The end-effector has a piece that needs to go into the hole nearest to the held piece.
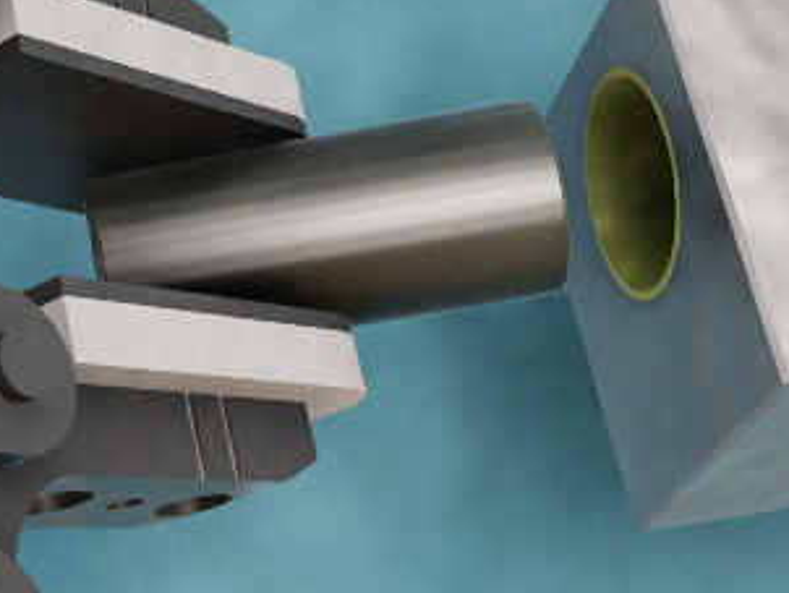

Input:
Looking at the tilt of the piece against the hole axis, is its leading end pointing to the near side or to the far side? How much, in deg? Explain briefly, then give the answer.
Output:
If it were straight, the piece would be seen about 70° from end-on
It's seen about 77° from end-on
Its tail end leans 77 - 70 = 7° to the far side, so its leading end points to the near side
Answer: 7 degrees to the near side
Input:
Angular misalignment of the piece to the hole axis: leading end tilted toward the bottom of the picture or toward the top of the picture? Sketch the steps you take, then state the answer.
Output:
Leading end at x=542, y=196
30 mm back along its center line: x=204, y=254
If it were straight, that would be at x=207, y=237
The difference has a component of 16.3 px toward the bottom of the picture
At about 11.74 px/mm, that's 16.3 / 11.74 = 1.4 mm
Its tail end leans asin(1.4 / 30) = 3° that way, so its leading end points toward the top of the picture
Answer: up
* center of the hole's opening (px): x=629, y=184
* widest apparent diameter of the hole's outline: 217 px
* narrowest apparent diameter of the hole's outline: 84 px
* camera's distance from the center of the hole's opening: 18.0 cm
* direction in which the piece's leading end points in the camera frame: [0.98, -0.17, 0.10]
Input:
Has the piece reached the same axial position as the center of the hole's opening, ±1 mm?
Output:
no
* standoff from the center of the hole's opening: 7.8 mm
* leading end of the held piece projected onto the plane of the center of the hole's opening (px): x=625, y=185
